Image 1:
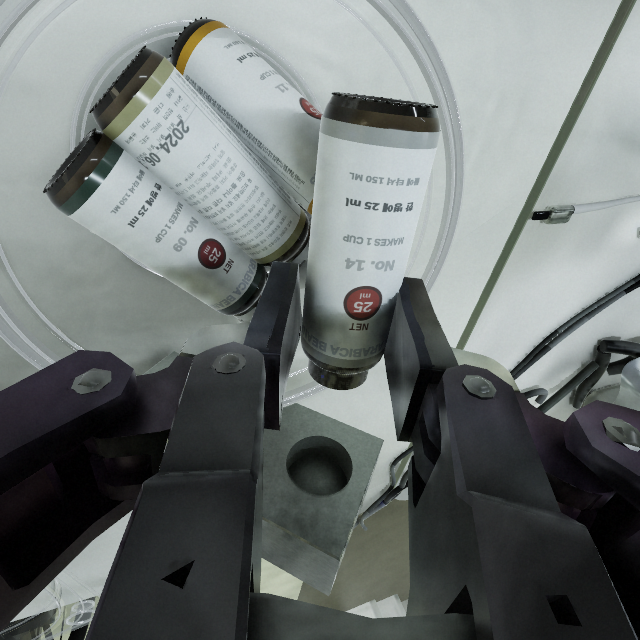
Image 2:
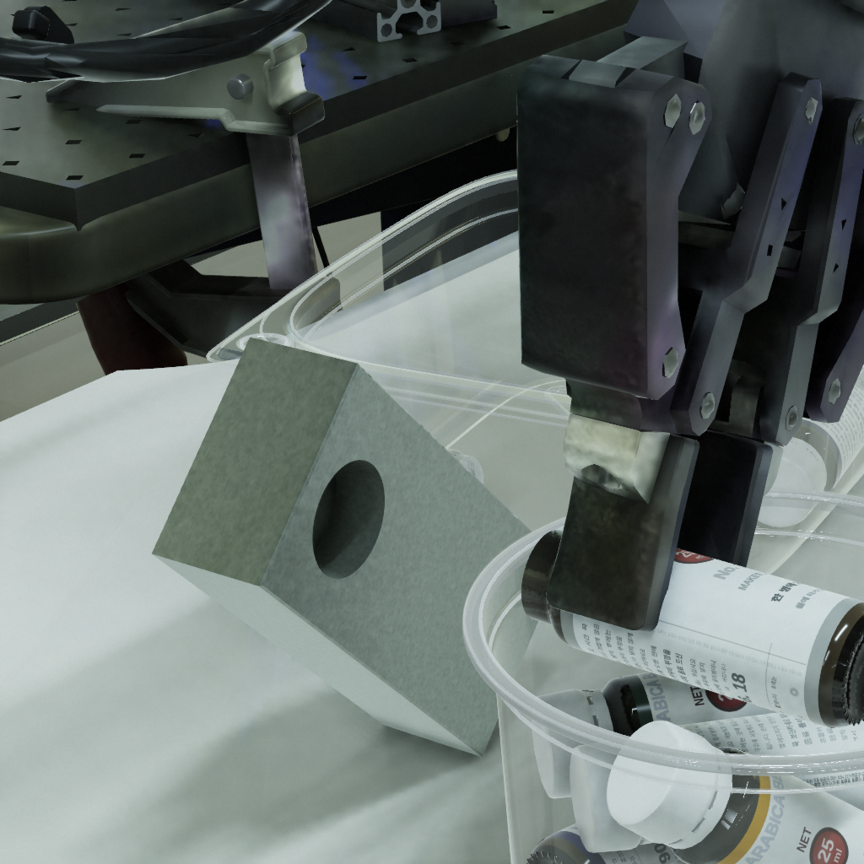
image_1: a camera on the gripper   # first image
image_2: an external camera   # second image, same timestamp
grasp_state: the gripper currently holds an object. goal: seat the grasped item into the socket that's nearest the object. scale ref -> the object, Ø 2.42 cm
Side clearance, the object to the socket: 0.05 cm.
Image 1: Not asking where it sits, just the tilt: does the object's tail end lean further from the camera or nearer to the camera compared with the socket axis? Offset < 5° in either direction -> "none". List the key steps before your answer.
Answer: Leading end at (337, 368)
50 mm back along its center line: (366, 201)
If it were straight, that would be at (367, 203)
The difference has a component of 1.1 px further from the camera
At about 1.27 px/mm, that's 1.1 / 1.27 = 0.9 mm
Its tail end leans asin(0.9 / 50) = 1° that way, so its leading end points nearer to the camera
Final answer: none
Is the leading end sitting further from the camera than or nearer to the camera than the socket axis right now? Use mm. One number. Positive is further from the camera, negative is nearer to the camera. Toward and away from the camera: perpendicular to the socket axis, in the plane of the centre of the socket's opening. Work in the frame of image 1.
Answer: 0.0
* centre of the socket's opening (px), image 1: (319, 463)
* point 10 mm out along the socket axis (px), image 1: (322, 447)
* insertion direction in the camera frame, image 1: [-0.10, 0.82, 0.57]
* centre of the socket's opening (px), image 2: (349, 519)
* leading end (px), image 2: (546, 574)
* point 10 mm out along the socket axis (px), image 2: (388, 530)
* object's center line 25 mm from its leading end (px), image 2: (656, 607)
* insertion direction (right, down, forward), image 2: [-0.82, -0.21, 0.53]
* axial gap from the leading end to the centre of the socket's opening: 48.4 mm
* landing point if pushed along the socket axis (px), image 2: (347, 519)
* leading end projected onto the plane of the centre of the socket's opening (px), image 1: (320, 463)
